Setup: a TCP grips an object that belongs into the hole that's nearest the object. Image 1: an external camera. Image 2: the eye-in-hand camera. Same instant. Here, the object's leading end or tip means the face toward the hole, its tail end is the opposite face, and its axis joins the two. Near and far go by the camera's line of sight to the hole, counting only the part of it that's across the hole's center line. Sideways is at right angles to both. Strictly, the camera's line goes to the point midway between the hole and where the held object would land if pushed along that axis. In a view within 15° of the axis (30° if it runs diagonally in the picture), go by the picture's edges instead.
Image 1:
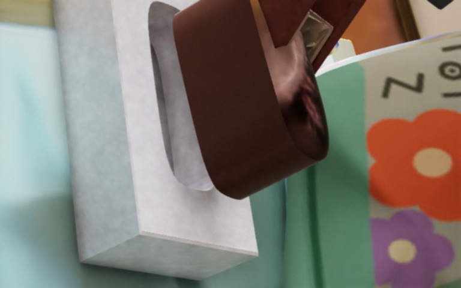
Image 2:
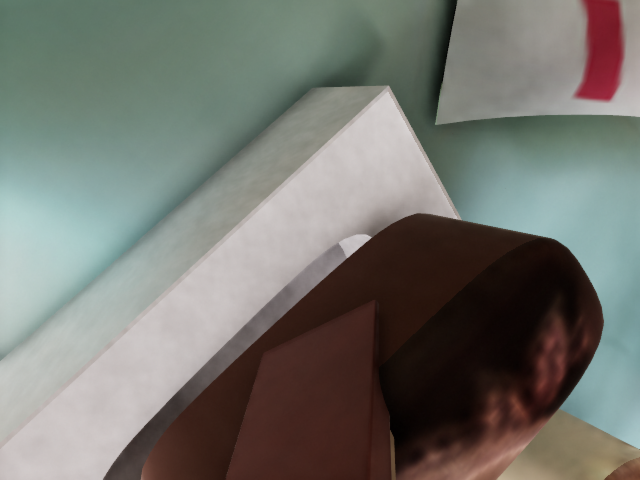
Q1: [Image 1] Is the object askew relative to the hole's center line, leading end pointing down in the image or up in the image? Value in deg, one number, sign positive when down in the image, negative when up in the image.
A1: 0

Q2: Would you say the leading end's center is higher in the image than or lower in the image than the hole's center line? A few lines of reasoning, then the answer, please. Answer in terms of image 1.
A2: Leading end at (208, 104), hole at (181, 93)
Gap along the axis ≈ 11.3 mm
Pushed straight in, it lands at (187, 115)
Its miss has a component of 22.3 px down in the image
Scale that way ≈ 2.56 px/mm
Offset = 22.3 / 2.56 = 8.7 mm
So: Lower

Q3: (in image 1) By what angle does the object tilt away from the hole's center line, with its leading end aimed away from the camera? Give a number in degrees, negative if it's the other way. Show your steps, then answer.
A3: If it were straight, the object would be seen about 54° from end-on
It's seen about 64° from end-on
Its tail end leans 64 - 54 = 10° farther from the camera, so its leading end points closer to the camera
So: -10

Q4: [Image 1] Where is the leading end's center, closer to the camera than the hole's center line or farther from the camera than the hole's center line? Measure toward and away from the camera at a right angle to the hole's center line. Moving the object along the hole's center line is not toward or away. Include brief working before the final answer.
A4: Image 1: leading end at (208, 104), hole at (181, 93)
Image 2: leading end at (318, 369), hole at (265, 386)
Let g be the gap along the axis, d the offset away from image 1's camera, and s the offset downward in image 1
s ≈ 8.7 mm
In image 1 it looks 7.0 mm out along the axis: 0.8 g + 0.6 d - 0.01 s = 7.0
In image 2 it looks 6.0 mm out along the axis: 0.59 g - 0.73 d - 0.35 s = 6.0
Solving: g = 11.3 mm, d = -3.3 mm
So: Closer
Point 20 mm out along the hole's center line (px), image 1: (218, 73)
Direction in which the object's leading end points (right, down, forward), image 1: [-0.79, 0.42, 0.45]
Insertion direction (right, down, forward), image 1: [-0.73, 0.36, 0.58]
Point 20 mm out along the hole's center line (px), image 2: (313, 427)
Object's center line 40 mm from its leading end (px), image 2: (423, 463)
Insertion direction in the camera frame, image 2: [-0.52, -0.19, 0.83]
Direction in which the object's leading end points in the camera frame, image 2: [-0.38, -0.15, 0.91]
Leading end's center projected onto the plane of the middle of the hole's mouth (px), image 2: (291, 350)
